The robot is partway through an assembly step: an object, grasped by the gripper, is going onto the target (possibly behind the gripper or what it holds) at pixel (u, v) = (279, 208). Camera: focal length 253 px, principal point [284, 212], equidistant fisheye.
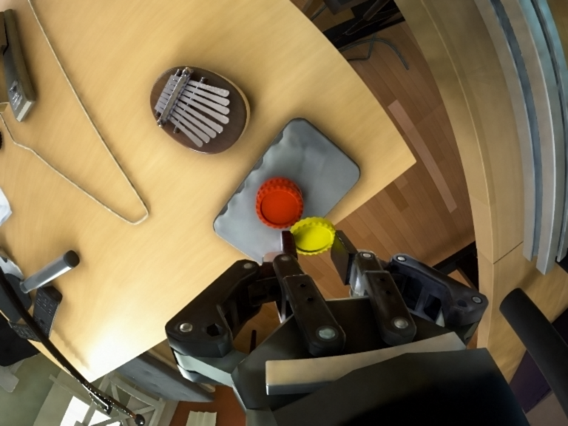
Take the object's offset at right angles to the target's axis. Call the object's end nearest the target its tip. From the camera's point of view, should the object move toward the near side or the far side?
Toward the near side.
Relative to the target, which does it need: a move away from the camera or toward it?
toward
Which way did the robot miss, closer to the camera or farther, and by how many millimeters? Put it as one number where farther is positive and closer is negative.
+17.6 mm
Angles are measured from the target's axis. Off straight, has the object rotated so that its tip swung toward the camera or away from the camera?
Toward the camera
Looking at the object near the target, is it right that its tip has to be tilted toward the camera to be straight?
No
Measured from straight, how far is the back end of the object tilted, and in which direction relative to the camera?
16°, away from the camera
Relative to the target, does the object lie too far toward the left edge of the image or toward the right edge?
It lies too far toward the right edge.
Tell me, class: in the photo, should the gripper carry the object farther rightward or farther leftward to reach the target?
It should carry it farther leftward.
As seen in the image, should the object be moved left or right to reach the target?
Left
